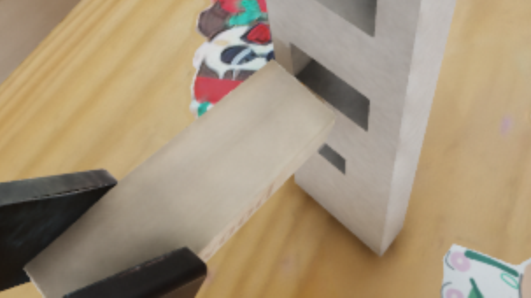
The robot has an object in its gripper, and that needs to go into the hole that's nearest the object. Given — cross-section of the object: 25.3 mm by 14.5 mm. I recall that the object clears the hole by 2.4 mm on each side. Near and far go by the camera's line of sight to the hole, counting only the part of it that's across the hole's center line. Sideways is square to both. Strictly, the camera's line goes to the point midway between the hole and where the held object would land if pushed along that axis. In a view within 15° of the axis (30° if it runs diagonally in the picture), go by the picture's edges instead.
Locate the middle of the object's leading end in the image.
(300, 98)
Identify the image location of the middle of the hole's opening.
(328, 87)
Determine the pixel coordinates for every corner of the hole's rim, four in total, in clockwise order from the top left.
(289, 41), (369, 99), (367, 132), (293, 76)
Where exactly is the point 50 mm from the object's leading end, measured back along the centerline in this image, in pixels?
(159, 225)
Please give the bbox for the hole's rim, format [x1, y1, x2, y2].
[289, 41, 369, 132]
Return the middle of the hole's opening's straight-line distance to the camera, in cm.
16.6 cm
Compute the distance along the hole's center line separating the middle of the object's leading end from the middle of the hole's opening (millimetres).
8.4 mm
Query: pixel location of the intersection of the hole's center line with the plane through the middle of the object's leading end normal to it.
(309, 106)
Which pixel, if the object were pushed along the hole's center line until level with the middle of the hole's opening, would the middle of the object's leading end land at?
(319, 79)
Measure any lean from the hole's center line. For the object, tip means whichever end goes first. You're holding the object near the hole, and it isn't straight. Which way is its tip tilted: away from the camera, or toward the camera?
away
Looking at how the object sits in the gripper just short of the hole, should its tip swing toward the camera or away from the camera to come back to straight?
Its tip should swing 9° toward the camera.
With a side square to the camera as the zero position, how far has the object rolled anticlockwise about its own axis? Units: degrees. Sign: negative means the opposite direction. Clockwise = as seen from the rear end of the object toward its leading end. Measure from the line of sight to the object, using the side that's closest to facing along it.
15
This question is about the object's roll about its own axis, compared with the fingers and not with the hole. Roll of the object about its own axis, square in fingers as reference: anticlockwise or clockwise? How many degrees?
clockwise, 9°
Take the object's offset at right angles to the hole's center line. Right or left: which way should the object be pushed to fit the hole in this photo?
It should be pushed to the right.
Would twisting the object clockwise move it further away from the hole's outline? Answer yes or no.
Yes
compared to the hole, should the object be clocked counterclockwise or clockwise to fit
counterclockwise
